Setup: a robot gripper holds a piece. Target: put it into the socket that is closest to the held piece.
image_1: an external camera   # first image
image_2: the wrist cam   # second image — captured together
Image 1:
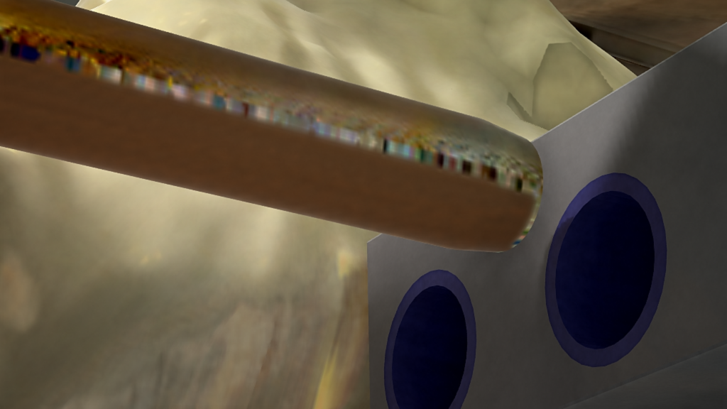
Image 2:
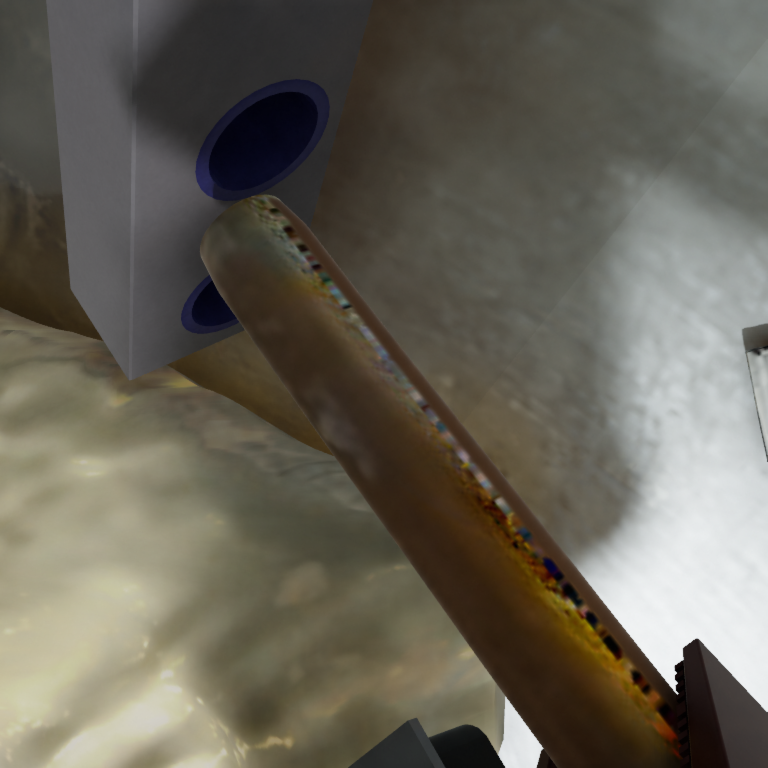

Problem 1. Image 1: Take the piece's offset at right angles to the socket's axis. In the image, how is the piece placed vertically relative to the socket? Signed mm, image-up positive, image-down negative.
+11.2 mm
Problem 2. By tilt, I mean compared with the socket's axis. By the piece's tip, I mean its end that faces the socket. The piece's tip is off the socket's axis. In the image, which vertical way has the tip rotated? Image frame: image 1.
Down
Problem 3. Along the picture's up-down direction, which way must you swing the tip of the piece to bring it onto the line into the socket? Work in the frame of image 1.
Upward
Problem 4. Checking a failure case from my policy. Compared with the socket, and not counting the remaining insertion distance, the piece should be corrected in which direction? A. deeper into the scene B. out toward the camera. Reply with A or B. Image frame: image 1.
B
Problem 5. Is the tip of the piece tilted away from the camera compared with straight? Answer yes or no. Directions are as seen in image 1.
yes
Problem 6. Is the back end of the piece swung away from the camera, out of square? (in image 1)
No
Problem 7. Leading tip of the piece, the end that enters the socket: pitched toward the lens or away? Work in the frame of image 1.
Away
